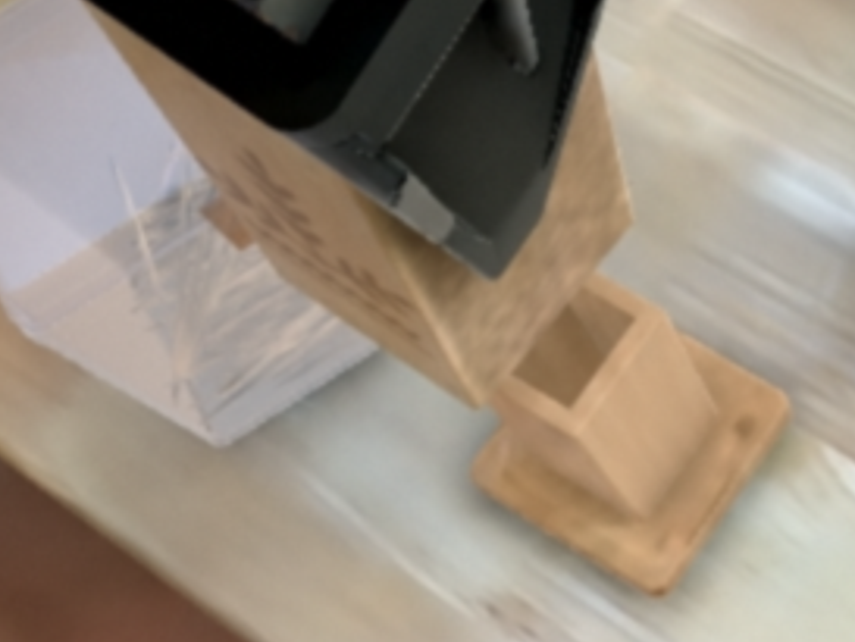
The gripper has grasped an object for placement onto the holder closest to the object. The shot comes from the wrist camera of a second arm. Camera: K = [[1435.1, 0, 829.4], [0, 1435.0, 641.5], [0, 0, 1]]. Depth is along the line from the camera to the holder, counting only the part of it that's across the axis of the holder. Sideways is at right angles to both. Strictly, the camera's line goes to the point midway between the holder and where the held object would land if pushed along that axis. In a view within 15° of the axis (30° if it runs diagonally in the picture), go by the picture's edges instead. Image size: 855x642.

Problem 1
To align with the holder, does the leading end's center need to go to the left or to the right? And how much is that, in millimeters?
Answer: Right, 4.9 mm

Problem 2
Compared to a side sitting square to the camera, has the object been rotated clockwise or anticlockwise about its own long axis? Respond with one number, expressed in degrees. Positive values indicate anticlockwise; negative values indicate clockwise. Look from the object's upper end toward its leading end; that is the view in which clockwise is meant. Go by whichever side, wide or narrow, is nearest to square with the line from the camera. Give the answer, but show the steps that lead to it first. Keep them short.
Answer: Across its leading end, its midline runs from (375, 345) to (537, 154)
Square to the camera, that would run from (336, 298) to (577, 198)
So it's rolled about 29° anticlockwise
Answer: 29

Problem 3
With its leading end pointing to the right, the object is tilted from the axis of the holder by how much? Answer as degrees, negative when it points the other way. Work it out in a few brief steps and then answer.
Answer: Leading end at (457, 247)
10 mm back along its center line: (442, 215)
If it were straight, that would be at (434, 216)
The difference has a component of 7.5 px to the right
At about 6.34 px/mm, that's 7.5 / 6.34 = 1.2 mm
Its upper end leans asin(1.2 / 10) = 7° that way, so its leading end points to the left
Answer: -7

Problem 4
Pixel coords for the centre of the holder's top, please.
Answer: (556, 336)

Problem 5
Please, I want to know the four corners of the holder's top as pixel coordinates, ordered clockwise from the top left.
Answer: (539, 235), (668, 310), (573, 441), (445, 361)

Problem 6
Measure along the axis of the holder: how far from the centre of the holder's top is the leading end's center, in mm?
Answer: 41.2 mm

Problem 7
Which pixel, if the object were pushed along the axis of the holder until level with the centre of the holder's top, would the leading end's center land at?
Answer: (538, 354)
